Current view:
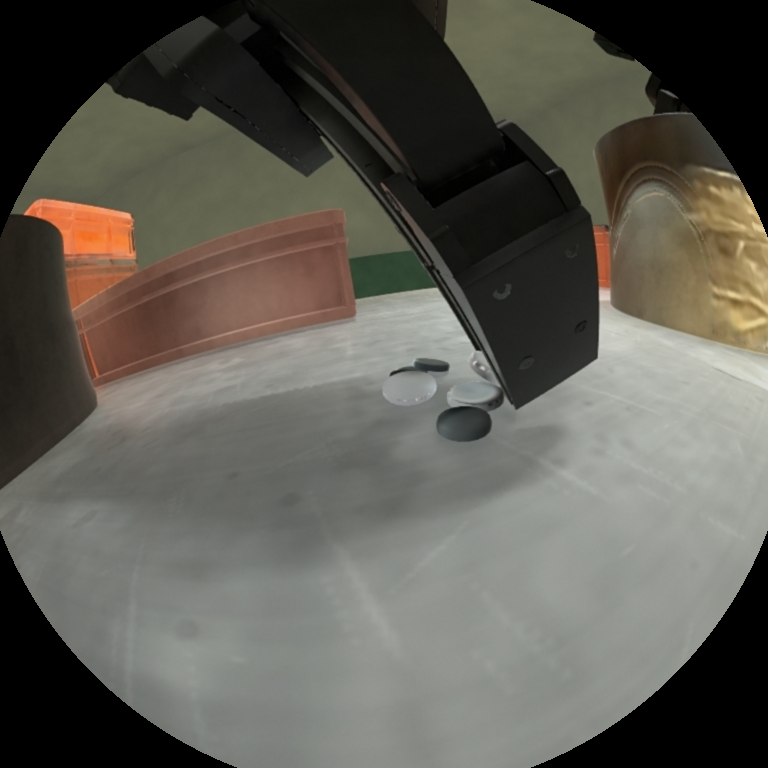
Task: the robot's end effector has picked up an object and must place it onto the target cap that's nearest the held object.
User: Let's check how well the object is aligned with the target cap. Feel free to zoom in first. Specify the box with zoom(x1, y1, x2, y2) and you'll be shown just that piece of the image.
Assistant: zoom(400, 270, 600, 470)
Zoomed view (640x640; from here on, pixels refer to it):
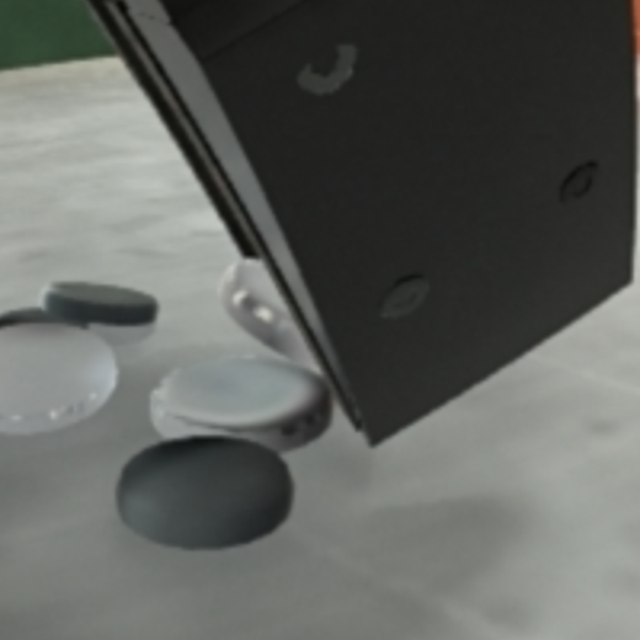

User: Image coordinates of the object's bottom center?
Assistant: x=315, y=332

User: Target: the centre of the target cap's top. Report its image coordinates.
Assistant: x=242, y=388

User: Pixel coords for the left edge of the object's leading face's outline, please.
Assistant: x=217, y=292

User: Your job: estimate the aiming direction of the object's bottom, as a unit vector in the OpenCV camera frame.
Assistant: [-0.25, 0.85, 0.46]

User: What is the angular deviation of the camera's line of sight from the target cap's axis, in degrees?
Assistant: 65°

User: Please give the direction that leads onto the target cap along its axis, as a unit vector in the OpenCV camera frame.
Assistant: [0.15, 0.92, 0.37]

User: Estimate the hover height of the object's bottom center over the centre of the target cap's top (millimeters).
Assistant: 9.5 mm

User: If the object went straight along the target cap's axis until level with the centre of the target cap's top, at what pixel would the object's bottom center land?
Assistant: x=314, y=427

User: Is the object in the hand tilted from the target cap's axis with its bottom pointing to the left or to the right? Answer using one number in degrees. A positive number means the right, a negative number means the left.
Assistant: -24

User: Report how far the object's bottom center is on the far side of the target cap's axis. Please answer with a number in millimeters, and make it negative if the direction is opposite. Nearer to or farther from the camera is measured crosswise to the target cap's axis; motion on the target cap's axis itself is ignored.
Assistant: -8.6

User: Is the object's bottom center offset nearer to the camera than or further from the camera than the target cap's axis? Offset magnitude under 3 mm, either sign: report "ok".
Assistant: Nearer
